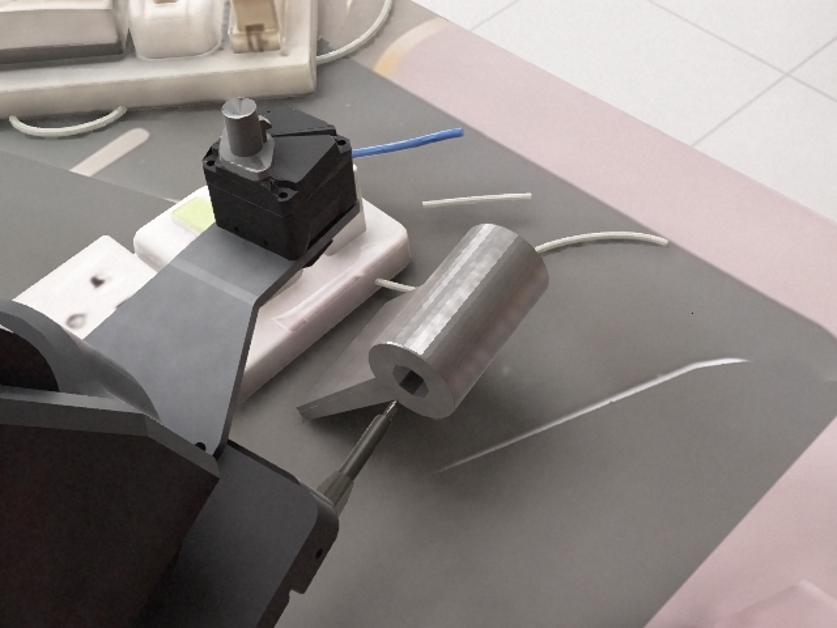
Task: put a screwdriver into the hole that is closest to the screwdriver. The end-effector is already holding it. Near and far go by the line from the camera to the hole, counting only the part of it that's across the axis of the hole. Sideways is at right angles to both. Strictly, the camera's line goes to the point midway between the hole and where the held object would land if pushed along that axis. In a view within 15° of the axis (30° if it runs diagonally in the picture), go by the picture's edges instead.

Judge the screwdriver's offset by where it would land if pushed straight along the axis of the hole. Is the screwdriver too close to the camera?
No.
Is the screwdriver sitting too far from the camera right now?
Yes
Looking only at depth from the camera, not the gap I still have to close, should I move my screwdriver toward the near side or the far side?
Toward the near side.
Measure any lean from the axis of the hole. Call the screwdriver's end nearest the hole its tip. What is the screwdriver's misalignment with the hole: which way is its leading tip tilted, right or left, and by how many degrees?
Left, 4 degrees
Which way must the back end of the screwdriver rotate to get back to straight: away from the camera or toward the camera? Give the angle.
Toward the camera, 10°
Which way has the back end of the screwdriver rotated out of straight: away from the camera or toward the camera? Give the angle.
Away from the camera, 10°
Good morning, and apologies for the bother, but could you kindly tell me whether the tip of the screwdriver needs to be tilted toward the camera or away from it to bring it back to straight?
Away
